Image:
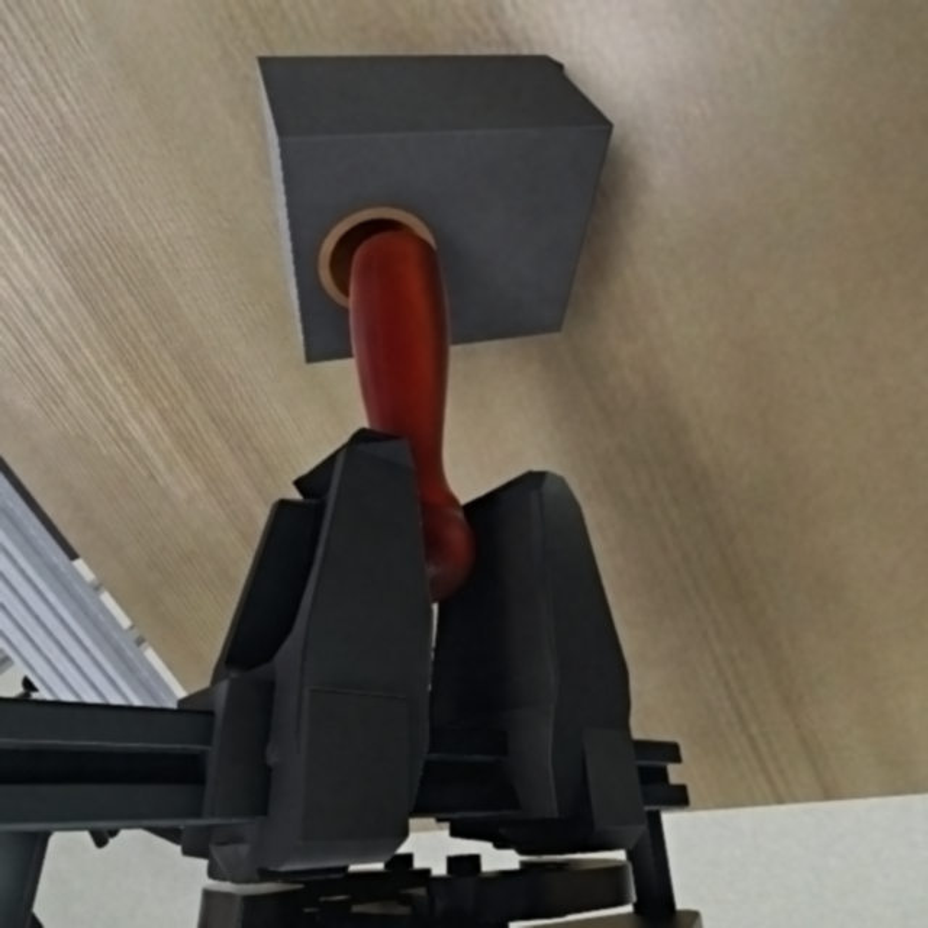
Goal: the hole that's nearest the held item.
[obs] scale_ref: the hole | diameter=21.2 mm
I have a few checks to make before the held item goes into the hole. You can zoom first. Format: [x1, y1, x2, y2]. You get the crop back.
[190, 50, 650, 510]
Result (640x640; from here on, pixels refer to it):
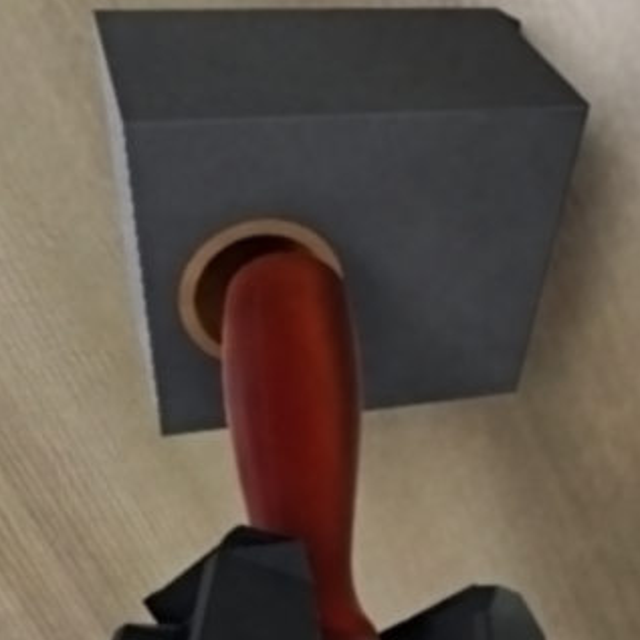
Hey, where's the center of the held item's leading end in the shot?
(287, 299)
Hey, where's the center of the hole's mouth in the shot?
(263, 298)
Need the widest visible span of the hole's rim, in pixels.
137 px
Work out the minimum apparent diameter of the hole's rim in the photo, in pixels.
118 px
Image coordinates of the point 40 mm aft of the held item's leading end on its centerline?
(302, 521)
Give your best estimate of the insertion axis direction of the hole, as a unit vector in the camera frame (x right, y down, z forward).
[-0.29, -0.75, 0.59]
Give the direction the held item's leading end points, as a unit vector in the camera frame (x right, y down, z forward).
[-0.10, -0.85, 0.52]
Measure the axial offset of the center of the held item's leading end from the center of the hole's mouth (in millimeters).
7.1 mm
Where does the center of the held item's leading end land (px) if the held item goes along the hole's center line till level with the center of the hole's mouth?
(276, 272)
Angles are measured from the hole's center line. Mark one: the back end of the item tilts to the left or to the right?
left
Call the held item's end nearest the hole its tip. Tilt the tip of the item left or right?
Left
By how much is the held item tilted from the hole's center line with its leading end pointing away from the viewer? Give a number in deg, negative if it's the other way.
-5
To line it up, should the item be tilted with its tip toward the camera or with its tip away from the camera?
Tilt it 5° with its tip away from the camera.
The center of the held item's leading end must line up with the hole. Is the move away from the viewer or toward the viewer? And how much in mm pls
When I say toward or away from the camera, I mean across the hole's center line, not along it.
Away, 3.3 mm
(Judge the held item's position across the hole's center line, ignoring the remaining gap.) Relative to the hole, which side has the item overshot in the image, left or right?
Right
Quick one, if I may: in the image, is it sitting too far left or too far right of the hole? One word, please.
right
